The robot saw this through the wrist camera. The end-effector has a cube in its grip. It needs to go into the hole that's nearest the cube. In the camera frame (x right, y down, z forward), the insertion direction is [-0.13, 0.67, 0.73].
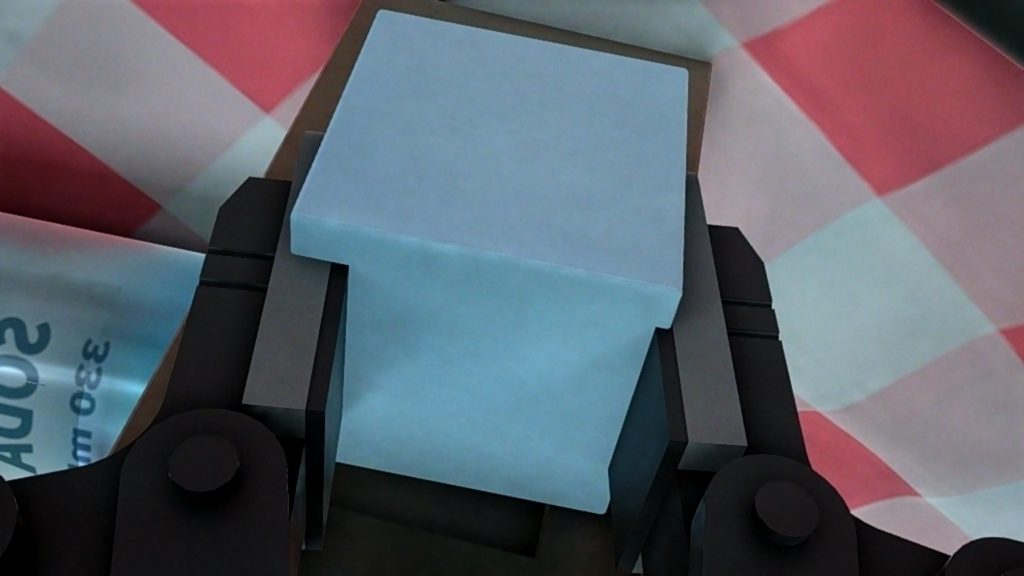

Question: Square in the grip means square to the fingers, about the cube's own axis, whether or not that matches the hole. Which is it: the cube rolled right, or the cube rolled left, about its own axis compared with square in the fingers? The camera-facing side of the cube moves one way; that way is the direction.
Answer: left

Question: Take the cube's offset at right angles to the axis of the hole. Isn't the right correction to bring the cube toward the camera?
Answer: Yes

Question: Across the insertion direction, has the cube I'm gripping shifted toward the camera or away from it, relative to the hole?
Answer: It has shifted away from the camera.

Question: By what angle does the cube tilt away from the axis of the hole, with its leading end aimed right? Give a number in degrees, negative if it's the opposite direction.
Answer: 0

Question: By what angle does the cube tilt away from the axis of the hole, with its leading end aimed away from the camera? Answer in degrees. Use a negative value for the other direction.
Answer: -2

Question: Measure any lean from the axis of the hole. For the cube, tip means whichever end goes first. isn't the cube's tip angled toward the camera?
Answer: yes

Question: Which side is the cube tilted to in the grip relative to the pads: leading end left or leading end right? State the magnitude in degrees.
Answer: 0 deg

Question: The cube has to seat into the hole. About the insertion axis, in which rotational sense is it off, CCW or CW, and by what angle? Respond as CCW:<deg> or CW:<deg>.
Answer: CCW:4

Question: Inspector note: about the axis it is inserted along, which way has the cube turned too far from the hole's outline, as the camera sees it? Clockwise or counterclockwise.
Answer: counterclockwise

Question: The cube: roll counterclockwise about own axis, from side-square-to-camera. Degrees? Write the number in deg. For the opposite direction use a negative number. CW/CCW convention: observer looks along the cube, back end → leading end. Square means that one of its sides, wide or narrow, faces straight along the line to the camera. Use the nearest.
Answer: -2

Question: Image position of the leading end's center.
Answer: (473, 365)

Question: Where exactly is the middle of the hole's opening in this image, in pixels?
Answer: (411, 376)

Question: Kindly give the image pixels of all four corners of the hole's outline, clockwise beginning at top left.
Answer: (309, 228), (593, 296), (538, 559), (191, 472)

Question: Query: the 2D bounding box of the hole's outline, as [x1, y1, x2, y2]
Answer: [191, 228, 593, 559]

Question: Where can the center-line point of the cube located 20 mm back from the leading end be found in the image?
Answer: (494, 244)

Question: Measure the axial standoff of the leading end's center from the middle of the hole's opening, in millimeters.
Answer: 1.8

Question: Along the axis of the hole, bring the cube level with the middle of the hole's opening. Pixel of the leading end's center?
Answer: (471, 374)

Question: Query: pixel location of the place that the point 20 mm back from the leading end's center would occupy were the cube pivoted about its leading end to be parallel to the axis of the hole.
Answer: (492, 249)

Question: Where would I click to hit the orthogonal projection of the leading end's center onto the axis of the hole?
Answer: (412, 366)
